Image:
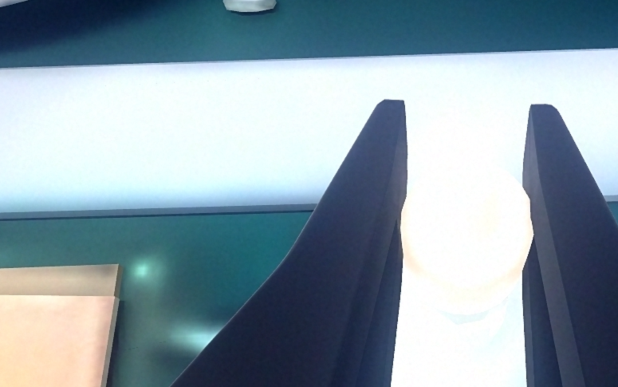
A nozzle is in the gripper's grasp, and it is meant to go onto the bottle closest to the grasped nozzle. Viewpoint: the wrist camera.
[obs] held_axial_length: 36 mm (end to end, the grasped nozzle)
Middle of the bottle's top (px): (463, 290)
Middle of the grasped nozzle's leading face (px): (463, 253)
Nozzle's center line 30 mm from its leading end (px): (463, 191)
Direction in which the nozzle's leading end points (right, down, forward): [0.02, 0.40, 0.92]
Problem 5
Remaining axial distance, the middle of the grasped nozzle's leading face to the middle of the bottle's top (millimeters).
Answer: Unclear from nearly end-on: probably 0 to 9 mm. A look from the side would settle it.
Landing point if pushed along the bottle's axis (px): (463, 265)
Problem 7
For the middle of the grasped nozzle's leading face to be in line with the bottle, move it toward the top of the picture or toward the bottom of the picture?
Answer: Down
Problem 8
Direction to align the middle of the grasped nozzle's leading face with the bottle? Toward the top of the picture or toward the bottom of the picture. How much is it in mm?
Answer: Down, 3.6 mm
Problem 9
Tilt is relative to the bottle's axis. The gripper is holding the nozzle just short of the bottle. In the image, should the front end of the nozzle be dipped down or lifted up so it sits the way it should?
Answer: down
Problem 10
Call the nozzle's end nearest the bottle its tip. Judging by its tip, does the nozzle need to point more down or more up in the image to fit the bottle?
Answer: down
